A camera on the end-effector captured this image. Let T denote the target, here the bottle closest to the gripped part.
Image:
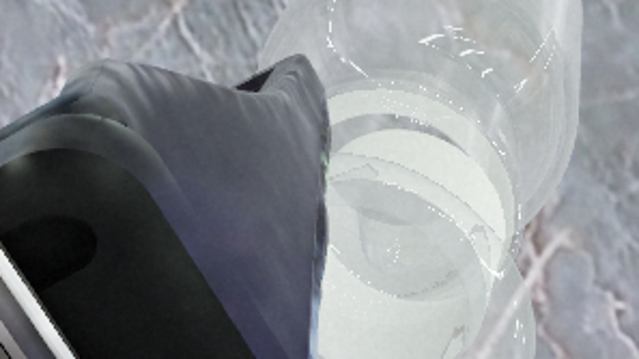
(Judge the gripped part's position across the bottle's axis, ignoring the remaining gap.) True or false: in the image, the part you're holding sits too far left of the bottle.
False

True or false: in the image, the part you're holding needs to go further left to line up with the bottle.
True

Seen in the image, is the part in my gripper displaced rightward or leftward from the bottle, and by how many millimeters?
Rightward, 3.1 mm

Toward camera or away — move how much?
5.4 mm away from the camera.

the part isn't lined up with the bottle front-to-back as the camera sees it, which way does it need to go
back, away from the camera

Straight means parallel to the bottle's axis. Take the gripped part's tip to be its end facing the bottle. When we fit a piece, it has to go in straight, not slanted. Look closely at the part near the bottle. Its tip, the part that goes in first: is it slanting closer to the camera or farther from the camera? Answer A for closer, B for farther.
A

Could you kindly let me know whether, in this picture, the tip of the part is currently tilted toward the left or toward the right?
The tip is tilted toward the right.

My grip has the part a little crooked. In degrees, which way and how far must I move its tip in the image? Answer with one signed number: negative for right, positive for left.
8°

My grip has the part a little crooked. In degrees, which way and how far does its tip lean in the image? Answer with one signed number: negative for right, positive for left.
-8°
